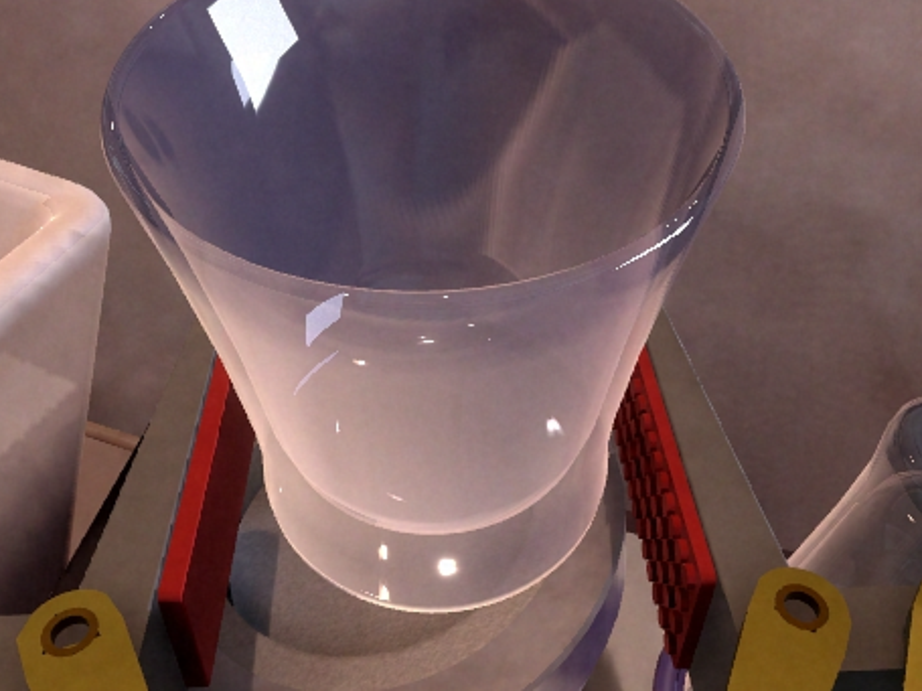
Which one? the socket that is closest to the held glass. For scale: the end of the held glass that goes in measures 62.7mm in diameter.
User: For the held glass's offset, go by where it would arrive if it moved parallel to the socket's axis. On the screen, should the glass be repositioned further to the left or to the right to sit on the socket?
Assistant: It should be repositioned further to the left.
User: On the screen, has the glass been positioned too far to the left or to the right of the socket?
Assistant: It has been positioned too far to the right.
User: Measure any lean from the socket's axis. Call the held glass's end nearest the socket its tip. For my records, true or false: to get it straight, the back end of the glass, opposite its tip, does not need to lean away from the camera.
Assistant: False
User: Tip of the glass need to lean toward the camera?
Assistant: Yes
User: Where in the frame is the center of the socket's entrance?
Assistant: (372, 503)
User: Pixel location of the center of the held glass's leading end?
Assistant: (436, 455)
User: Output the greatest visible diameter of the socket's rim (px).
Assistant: 331 px
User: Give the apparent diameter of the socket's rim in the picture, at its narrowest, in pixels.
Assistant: 260 px
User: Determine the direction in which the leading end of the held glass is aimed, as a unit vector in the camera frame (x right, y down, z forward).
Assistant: [-0.02, 0.67, 0.74]
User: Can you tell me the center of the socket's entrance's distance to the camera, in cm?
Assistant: 18.5 cm
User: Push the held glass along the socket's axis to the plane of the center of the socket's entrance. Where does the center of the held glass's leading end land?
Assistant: (445, 495)
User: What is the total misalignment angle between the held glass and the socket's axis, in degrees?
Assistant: 10.3°
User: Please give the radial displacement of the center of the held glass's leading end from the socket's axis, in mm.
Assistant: 14.6 mm
